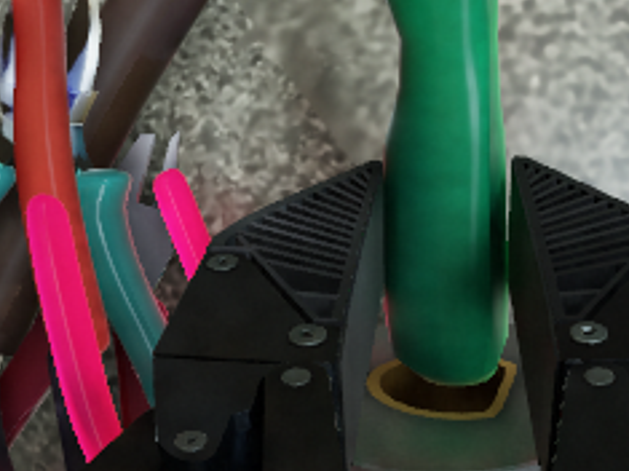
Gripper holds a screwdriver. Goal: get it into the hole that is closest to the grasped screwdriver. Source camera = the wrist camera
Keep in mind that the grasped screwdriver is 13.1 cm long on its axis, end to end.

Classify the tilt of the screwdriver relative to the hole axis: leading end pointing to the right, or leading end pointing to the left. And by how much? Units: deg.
right, 1°
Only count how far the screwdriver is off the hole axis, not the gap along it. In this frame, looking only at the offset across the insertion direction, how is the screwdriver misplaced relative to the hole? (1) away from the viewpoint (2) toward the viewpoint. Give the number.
2
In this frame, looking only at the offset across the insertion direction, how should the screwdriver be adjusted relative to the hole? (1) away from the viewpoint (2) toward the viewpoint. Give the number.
1
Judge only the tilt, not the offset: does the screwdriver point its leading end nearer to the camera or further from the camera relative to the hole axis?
further
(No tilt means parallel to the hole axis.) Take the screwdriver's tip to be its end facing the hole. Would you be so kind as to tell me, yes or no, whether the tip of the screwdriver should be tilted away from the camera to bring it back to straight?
No
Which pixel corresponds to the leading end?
(454, 372)
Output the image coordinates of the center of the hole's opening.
(447, 383)
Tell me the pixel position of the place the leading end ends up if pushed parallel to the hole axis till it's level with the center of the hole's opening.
(455, 391)
